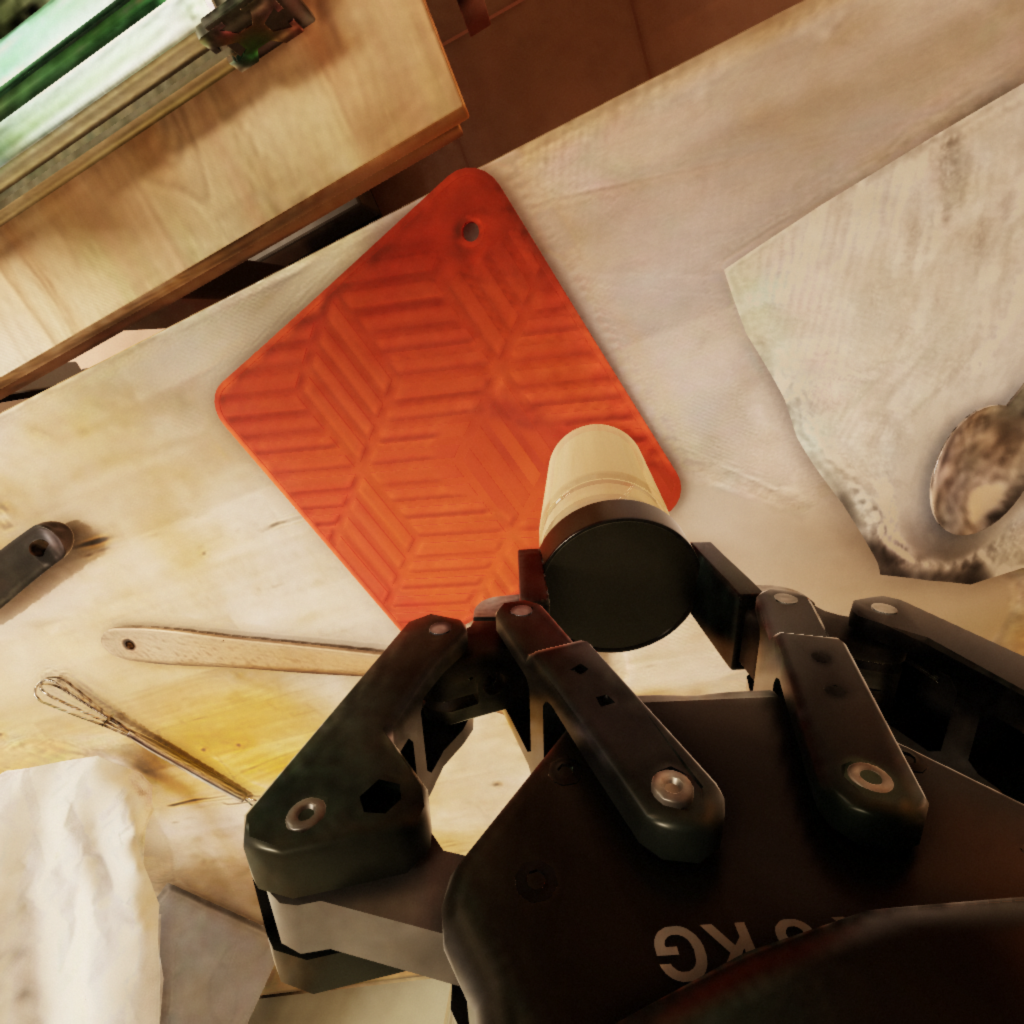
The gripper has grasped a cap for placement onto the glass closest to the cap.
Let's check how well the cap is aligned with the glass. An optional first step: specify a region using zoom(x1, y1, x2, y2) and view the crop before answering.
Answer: zoom(530, 480, 760, 710)
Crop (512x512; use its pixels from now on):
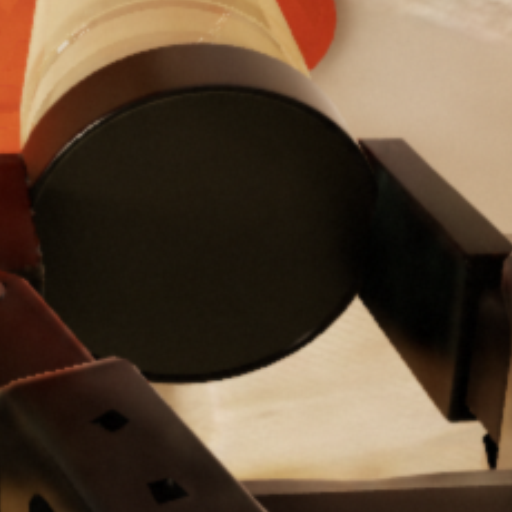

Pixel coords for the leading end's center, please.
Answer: (182, 196)

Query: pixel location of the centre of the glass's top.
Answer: (172, 171)

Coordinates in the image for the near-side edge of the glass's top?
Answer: (152, 30)

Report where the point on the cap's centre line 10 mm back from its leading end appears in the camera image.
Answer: (196, 237)

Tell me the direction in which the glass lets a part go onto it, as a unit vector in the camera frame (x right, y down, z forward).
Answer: [0.11, -0.36, 0.93]

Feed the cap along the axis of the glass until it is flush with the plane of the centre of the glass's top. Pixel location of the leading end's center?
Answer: (178, 173)

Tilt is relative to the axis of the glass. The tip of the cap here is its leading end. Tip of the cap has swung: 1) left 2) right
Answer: 1

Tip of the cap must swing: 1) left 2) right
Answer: 2

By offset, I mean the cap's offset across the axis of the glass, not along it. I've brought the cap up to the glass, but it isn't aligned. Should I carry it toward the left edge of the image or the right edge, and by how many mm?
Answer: The left edge, 1 mm

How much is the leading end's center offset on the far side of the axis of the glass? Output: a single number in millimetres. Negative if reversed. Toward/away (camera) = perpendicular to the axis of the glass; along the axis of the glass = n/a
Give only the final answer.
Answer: 0

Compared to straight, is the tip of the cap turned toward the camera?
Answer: Yes

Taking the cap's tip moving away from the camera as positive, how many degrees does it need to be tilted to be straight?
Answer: 8°
